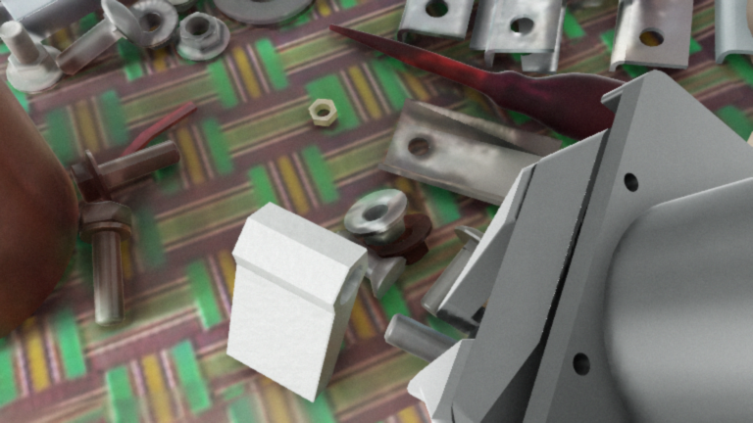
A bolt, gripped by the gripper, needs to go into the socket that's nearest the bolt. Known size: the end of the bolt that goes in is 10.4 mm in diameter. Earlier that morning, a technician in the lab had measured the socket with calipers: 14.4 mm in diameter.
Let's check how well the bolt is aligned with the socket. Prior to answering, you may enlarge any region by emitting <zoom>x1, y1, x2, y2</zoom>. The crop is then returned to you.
<zoom>280, 230, 470, 420</zoom>
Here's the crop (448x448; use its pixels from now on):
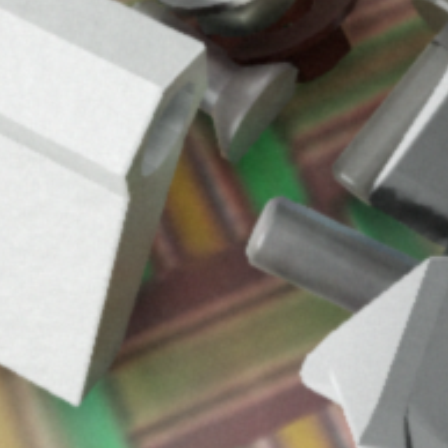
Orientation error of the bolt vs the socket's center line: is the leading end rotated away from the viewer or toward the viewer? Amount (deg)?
toward, 15 degrees
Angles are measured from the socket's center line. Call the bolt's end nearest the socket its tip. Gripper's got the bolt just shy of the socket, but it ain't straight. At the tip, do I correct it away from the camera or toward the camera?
Away
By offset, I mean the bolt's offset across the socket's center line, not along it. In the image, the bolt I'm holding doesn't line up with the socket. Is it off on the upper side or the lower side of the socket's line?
lower
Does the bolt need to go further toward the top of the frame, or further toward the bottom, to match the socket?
Further toward the top
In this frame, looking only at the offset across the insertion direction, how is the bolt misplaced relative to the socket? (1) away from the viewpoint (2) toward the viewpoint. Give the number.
1
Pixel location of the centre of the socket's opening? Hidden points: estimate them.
(168, 129)
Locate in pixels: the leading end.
(258, 226)
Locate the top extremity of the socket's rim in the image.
(192, 82)
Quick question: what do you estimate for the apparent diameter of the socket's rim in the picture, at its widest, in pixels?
104 px
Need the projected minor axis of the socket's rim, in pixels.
25 px
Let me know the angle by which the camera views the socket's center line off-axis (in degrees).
76 degrees
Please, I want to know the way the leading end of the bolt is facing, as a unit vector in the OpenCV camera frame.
[-0.90, -0.43, 0.00]
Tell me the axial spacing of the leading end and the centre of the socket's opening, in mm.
16.1 mm
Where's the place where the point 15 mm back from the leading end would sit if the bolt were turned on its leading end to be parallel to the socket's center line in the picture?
(357, 276)
